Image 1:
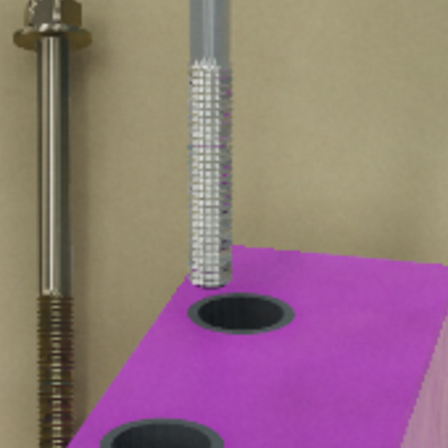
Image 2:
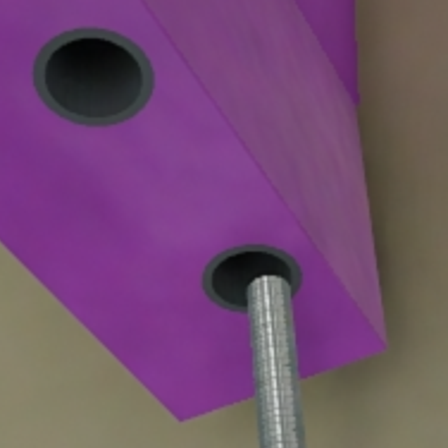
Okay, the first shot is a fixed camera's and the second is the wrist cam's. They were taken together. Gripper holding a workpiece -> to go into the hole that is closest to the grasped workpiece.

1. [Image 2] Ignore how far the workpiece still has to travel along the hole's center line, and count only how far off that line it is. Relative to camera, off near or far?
Near
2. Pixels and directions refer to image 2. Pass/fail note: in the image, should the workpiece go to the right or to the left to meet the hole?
To the left
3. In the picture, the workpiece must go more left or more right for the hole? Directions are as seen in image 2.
More left
